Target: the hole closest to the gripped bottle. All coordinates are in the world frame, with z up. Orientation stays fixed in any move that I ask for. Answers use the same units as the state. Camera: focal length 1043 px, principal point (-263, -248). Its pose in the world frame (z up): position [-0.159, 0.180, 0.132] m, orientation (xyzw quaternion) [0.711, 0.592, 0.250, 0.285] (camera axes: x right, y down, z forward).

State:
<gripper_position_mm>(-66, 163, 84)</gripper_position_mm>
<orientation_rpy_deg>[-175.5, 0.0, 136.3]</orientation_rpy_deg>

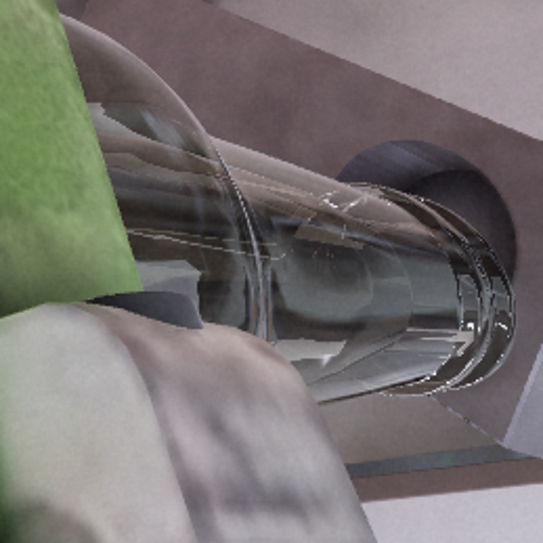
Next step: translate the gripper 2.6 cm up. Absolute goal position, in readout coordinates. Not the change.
(-66, 163, 110)
